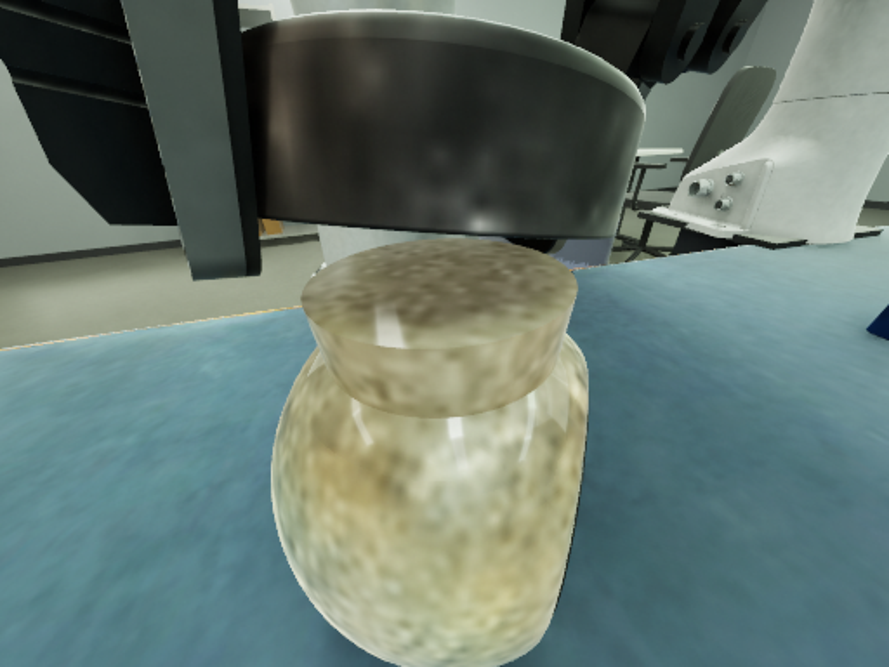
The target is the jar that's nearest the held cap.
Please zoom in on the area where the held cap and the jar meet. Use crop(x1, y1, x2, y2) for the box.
crop(150, 0, 700, 550)
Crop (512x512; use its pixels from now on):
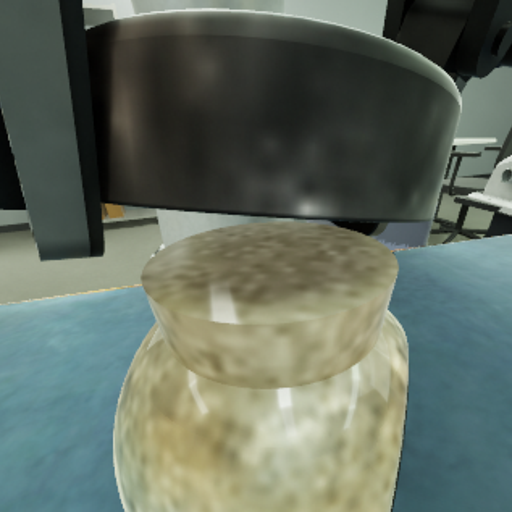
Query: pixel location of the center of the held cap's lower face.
(261, 206)
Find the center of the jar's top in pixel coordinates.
(269, 254)
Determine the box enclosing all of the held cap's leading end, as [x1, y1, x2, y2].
[77, 195, 432, 222]
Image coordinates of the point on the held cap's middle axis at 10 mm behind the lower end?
(264, 152)
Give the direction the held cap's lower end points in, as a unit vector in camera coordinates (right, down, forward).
[-0.06, 0.92, 0.38]
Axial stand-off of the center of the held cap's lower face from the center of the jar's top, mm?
10 mm
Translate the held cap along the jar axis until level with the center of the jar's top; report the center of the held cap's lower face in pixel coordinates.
(264, 251)
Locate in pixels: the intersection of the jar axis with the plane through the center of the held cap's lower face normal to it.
(266, 207)
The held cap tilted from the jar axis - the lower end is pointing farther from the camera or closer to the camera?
Closer
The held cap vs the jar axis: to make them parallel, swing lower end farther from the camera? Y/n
Yes
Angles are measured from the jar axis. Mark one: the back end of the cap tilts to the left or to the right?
right
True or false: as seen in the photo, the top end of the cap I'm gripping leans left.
False
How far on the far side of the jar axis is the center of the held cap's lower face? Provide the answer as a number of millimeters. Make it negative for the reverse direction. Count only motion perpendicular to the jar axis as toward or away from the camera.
+2
